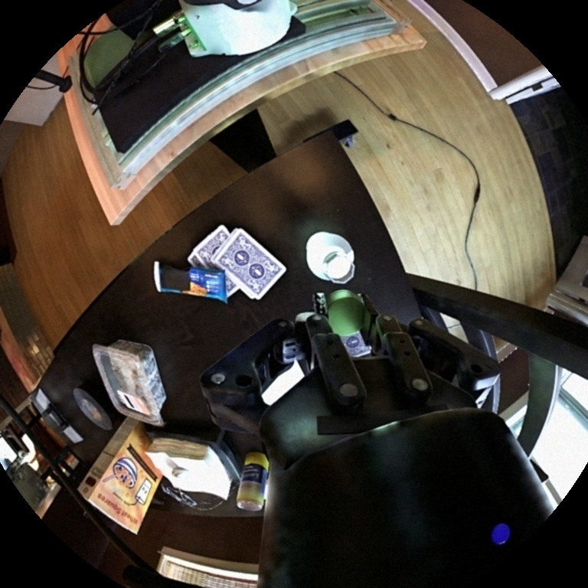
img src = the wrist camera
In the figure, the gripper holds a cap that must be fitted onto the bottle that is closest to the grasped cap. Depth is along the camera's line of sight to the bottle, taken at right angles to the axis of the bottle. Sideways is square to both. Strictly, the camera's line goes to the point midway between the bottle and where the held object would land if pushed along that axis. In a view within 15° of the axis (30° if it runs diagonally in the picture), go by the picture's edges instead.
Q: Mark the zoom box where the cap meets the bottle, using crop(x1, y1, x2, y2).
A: crop(260, 230, 400, 370)
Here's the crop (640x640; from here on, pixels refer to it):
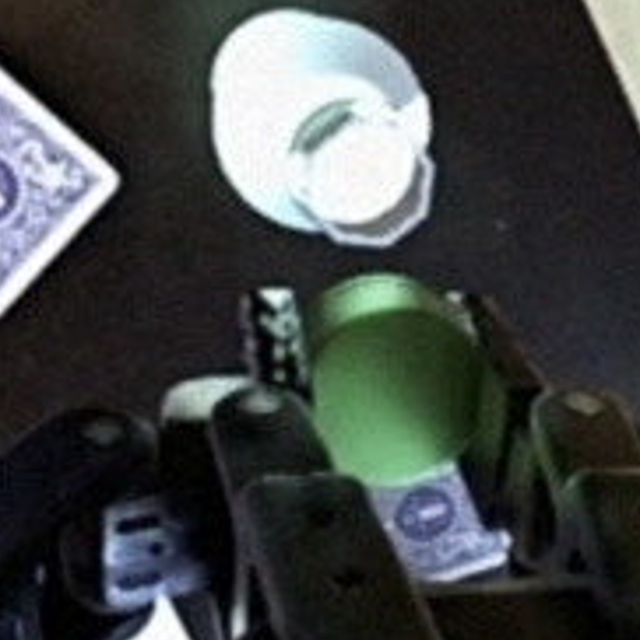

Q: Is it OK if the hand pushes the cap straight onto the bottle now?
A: Not yet. Shift the cap 13 mm to the right and 18 mm toward the viewer. Then slide it straight on.
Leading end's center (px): (375, 362)
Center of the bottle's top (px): (369, 183)
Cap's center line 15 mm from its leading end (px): (393, 400)
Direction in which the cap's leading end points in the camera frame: [0.03, -0.29, 0.96]
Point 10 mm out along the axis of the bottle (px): (379, 196)
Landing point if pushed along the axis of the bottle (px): (353, 313)
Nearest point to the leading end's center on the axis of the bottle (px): (395, 216)
